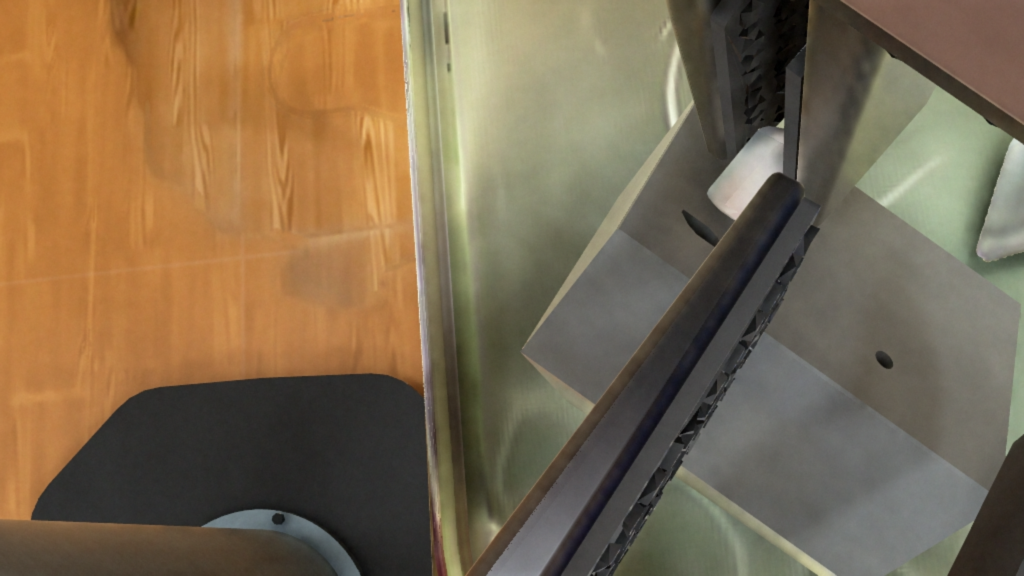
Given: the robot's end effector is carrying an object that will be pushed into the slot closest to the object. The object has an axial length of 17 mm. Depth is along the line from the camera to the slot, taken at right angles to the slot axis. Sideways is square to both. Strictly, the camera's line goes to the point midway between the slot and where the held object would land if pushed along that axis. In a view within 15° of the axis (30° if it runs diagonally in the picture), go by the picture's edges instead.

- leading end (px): (722, 210)
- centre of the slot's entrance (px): (702, 230)
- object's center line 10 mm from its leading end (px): (761, 164)
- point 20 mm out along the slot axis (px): (783, 138)
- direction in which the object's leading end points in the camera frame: [-0.41, 0.60, 0.69]
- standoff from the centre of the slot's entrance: 3.7 mm
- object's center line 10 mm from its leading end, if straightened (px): (762, 165)
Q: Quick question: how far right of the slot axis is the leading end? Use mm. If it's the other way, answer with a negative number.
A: 0.3
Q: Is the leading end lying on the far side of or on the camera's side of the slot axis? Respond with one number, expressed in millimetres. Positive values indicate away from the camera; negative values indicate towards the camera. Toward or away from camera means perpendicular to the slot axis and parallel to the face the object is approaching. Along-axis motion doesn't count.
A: 1.7
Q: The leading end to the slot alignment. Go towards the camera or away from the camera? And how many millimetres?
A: towards, 1.7 mm
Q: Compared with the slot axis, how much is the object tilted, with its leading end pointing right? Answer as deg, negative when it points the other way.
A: 1
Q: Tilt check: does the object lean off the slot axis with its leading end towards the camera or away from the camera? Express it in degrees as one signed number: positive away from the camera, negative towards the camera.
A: 0
